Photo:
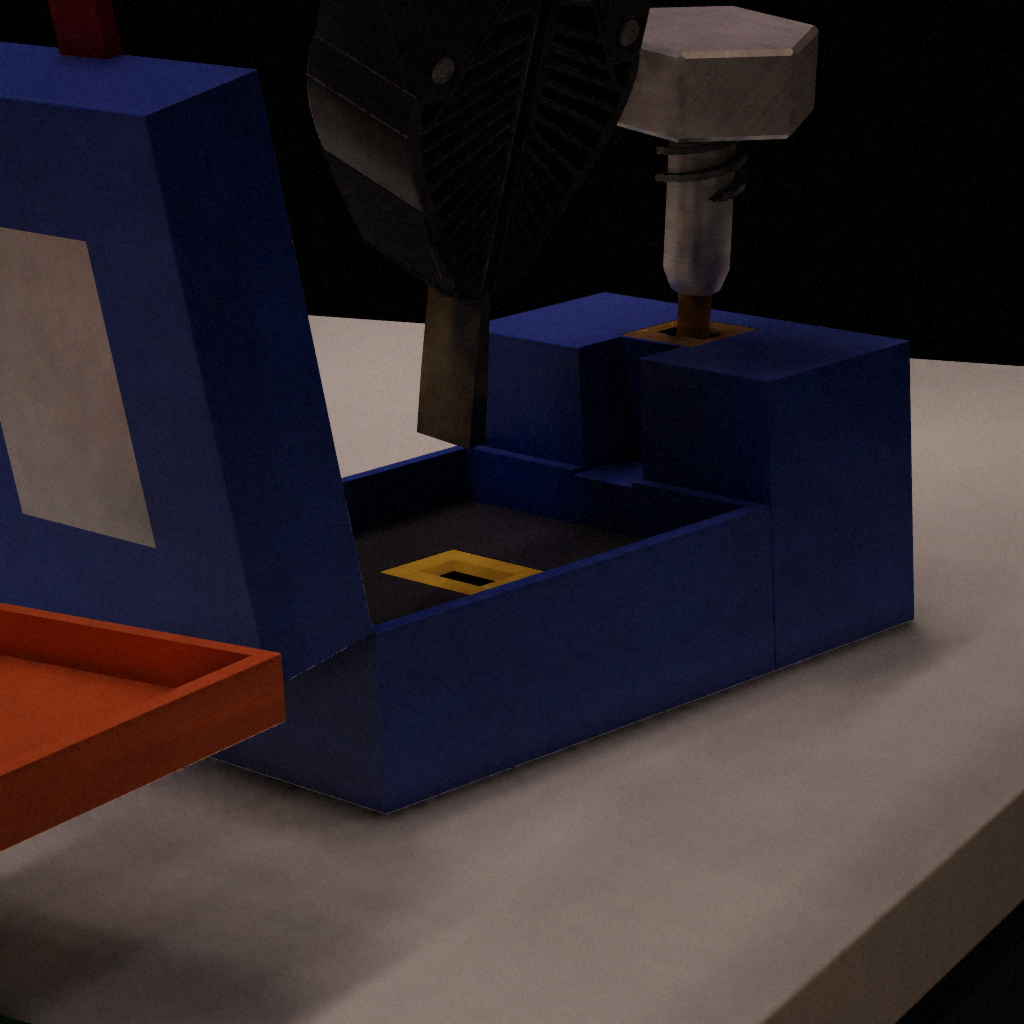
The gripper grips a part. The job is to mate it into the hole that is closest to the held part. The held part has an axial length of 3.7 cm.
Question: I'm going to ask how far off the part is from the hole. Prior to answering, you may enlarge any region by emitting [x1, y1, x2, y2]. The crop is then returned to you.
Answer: [220, 260, 660, 700]
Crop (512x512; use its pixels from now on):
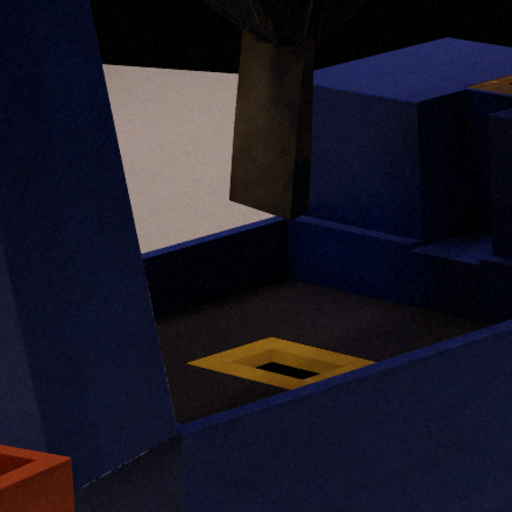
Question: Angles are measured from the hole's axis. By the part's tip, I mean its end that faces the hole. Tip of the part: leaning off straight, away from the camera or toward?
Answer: Away
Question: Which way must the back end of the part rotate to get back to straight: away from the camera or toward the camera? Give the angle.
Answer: Away from the camera, 7°
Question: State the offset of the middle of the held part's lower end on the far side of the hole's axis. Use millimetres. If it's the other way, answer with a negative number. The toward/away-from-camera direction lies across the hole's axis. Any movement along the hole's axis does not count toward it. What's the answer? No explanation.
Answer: -1
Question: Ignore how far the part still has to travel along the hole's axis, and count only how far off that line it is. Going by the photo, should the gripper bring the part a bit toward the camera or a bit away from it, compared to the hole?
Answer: A bit away from the camera, 1 mm.
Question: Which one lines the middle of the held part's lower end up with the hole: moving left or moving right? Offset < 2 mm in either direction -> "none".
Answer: none
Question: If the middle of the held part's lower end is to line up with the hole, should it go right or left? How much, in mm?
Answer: Right, 2 mm
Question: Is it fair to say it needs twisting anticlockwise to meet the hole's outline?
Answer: No
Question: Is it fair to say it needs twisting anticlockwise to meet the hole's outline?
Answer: No
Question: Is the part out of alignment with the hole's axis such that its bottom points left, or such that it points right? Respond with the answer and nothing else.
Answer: Left
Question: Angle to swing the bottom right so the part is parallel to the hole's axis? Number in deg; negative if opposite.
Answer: 6
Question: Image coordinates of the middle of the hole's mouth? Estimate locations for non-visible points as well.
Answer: [287, 363]
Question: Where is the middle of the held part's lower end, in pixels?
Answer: [268, 207]
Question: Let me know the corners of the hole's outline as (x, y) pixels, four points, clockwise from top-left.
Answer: [234, 361], [272, 349], [339, 366], [302, 378]
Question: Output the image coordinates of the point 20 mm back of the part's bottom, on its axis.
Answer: [276, 78]
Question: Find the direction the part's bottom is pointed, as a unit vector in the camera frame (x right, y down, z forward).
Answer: [-0.06, 0.92, 0.38]
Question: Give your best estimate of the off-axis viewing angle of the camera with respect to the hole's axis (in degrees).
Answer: 74°
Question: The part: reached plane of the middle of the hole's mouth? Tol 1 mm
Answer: No
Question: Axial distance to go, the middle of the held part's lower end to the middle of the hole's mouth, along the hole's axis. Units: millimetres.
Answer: 25 mm
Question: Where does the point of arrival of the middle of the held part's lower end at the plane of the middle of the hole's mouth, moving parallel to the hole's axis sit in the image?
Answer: [276, 366]
